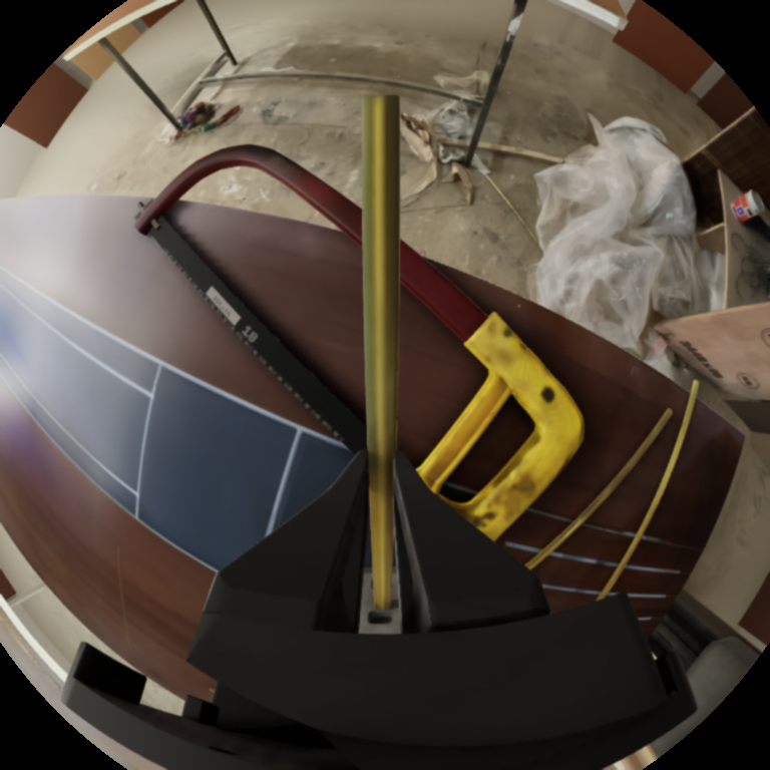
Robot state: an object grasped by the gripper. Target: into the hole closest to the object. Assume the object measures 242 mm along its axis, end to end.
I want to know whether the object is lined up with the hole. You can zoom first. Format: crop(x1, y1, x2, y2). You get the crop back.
crop(330, 560, 440, 670)
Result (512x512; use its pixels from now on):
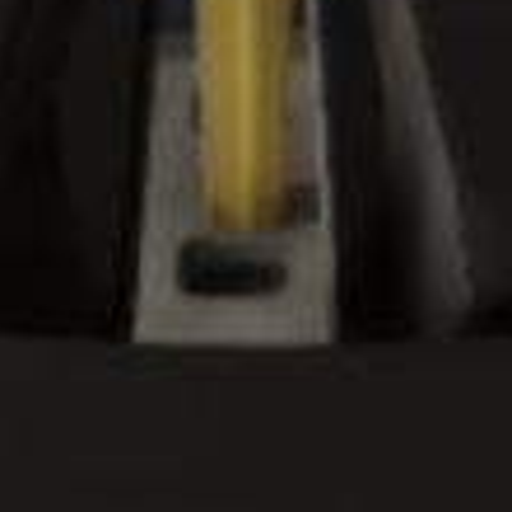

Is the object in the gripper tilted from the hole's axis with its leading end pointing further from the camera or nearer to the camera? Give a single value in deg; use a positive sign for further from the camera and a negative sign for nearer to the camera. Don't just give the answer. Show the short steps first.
If it were straight, the object would be seen about 27° from end-on
It's seen about 24° from end-on
Its rear end leans 27 - 24 = 3° nearer to the camera, so its leading end points further from the camera
So: 3

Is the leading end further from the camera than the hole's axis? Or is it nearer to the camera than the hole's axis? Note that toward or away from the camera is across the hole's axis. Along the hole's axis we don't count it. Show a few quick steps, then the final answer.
Leading end at x=243, y=214, hole at x=232, y=265
Gap along the axis ≈ 2.1 mm
Pushed straight in, it lands at x=245, y=220
Its miss has a component of 39.9 px further from the camera
Scale that way ≈ 6.19 px/mm
Offset = 39.9 / 6.19 = 6.4 mm
So: Further

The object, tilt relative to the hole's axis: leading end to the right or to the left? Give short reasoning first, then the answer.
Leading end at x=243, y=214
50 mm back along its center line: x=241, y=39
If it were straight, that would be at x=193, y=29
The difference has a component of 43.1 px to the right
At about 8.91 px/mm, that's 43.1 / 8.91 = 4.8 mm
Its rear end leans asin(4.8 / 50) = 6° that way, so its leading end points to the left
So: Left

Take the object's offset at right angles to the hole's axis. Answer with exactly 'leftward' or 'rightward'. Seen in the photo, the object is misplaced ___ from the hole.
rightward
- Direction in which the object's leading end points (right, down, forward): [0.00, 0.90, 0.44]
